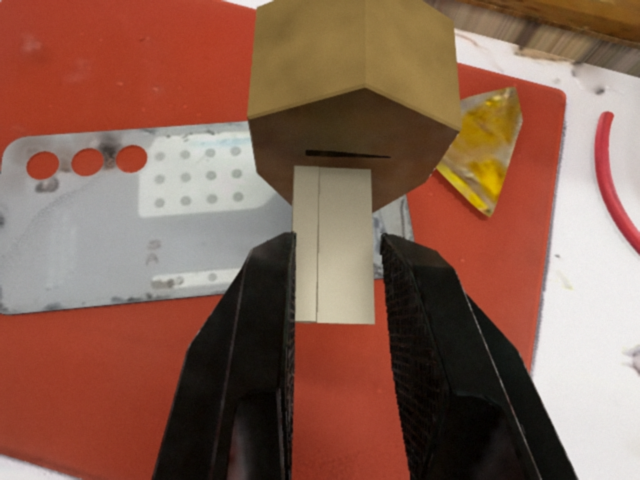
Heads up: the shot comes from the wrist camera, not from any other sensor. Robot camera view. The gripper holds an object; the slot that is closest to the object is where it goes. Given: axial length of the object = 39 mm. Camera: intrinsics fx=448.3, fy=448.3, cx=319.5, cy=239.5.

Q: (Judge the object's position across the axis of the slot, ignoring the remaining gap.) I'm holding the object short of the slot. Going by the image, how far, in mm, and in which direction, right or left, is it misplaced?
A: 3.9 mm, left

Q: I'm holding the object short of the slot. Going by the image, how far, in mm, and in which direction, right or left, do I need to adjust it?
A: 3.9 mm, right

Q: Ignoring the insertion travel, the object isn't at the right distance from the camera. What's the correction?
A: Bring it closer to the camera.

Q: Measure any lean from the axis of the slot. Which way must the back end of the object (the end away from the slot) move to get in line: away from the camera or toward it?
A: Away from the camera
